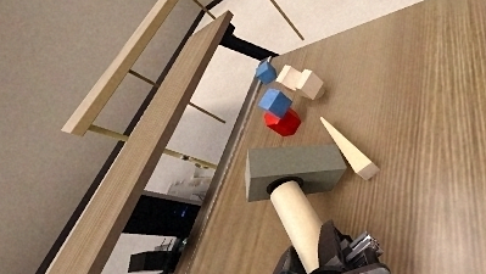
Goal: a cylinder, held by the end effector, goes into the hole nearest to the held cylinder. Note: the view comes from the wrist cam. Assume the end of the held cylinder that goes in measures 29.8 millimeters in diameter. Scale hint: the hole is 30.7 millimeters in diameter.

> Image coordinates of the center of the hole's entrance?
(285, 186)
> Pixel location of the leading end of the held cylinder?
(284, 190)
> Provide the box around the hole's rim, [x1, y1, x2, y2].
[270, 178, 300, 194]
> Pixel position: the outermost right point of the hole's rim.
(300, 182)
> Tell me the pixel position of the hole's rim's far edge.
(286, 193)
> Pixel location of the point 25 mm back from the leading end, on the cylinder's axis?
(296, 213)
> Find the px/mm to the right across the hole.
1.0
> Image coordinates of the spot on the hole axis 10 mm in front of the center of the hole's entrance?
(287, 196)
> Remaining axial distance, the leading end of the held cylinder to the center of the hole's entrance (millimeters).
4.6 mm
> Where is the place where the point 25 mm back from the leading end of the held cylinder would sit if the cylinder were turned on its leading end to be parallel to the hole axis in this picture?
(289, 216)
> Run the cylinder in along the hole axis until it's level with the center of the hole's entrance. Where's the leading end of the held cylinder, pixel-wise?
(283, 186)
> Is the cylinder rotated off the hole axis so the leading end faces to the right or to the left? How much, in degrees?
16 degrees left
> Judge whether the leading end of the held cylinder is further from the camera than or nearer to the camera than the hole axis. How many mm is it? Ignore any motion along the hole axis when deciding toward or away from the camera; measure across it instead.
Unclear from this view: probably between 3.0 mm nearer and 8.0 mm further. I'd look again from closer, or from another side.
